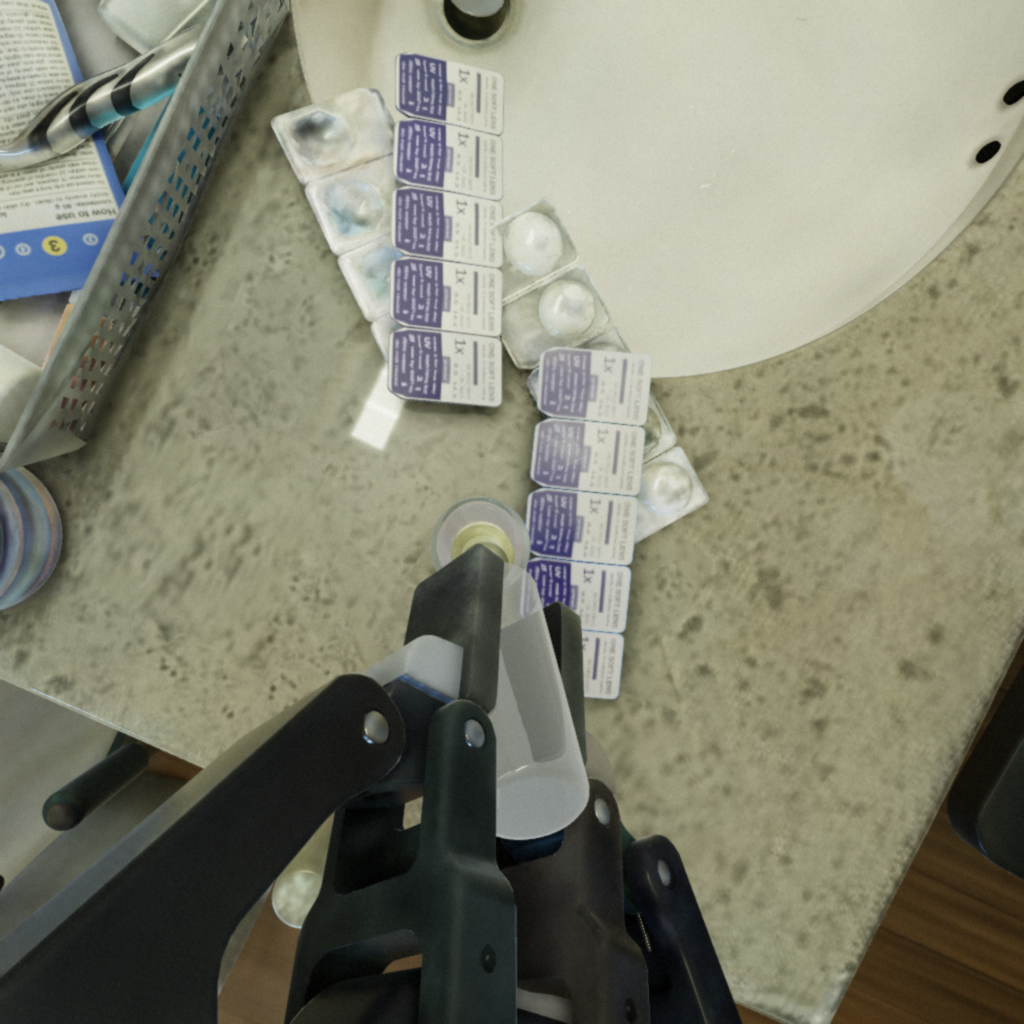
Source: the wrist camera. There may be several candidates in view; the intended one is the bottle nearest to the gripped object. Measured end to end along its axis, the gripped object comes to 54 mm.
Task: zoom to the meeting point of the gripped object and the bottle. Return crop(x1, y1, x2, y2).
crop(350, 460, 640, 750)
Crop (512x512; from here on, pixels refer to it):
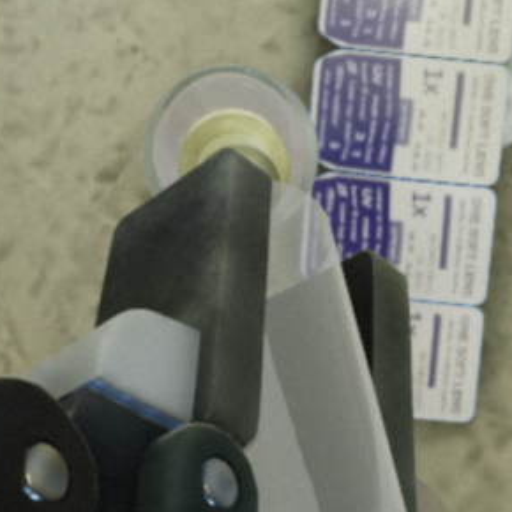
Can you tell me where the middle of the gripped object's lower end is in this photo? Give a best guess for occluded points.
(251, 243)
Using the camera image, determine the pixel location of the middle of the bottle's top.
(237, 187)
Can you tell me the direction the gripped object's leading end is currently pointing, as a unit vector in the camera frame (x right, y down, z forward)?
[-0.13, -0.53, 0.84]
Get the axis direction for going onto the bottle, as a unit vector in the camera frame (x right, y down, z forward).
[-0.06, -0.04, 1.00]
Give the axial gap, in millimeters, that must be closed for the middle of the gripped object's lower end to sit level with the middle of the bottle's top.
Can't tell exactly from nearly end-on: about 0 to 13 mm. A side view would settle it.
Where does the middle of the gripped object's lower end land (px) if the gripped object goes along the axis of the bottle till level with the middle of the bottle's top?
(249, 232)
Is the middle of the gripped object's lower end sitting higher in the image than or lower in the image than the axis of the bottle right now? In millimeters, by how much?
6 mm lower
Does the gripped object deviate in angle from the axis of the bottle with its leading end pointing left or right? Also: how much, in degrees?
4.8° left
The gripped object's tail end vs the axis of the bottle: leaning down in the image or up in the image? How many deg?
29.7° down
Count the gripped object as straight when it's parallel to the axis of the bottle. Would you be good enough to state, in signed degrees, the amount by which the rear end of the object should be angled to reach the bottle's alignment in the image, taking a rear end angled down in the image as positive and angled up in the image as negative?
-29.7°
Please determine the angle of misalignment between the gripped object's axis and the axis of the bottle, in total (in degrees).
30.2
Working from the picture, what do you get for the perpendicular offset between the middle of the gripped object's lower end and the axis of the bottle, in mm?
6
